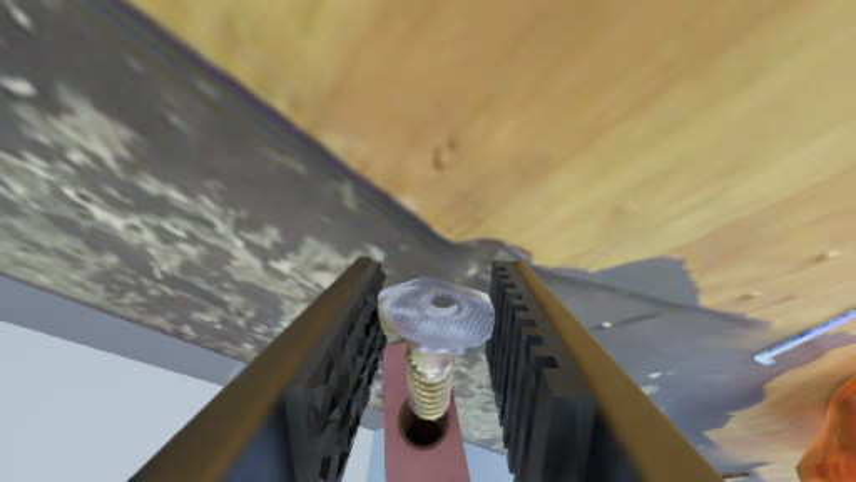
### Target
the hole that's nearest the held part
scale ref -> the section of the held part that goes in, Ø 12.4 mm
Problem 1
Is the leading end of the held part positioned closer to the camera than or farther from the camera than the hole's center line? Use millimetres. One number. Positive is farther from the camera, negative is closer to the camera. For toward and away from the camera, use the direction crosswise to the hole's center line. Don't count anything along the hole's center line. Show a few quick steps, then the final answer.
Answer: Leading end at [429, 399], hole at [423, 419]
Gap along the axis ≈ 22.6 mm
Pushed straight in, it lands at [429, 424]
Its miss has a component of 5.1 px closer to the camera
Scale that way ≈ 3.14 px/mm
Offset = 5.1 / 3.14 = 1.6 mm
=> -1.6
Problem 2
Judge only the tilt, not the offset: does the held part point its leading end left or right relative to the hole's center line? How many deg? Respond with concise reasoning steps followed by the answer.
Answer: Leading end at [429, 399]
50 mm back along its center line: [430, 294]
If it were straight, that would be at [428, 295]
The difference has a component of 2.2 px right
At about 5.2 px/mm, that's 2.2 / 5.2 = 0.4 mm
Its rear end leans asin(0.4 / 50) = 0° that way
=> 0°
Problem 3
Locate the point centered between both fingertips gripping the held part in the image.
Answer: [439, 307]
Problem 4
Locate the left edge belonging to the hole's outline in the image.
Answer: [400, 420]
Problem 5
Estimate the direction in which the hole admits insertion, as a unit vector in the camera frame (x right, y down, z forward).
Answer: [0.01, 0.75, 0.66]
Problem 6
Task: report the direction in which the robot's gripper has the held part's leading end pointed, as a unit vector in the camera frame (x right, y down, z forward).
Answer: [0.00, 0.75, 0.66]
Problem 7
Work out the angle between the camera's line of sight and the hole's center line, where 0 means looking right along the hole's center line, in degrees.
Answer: 17°
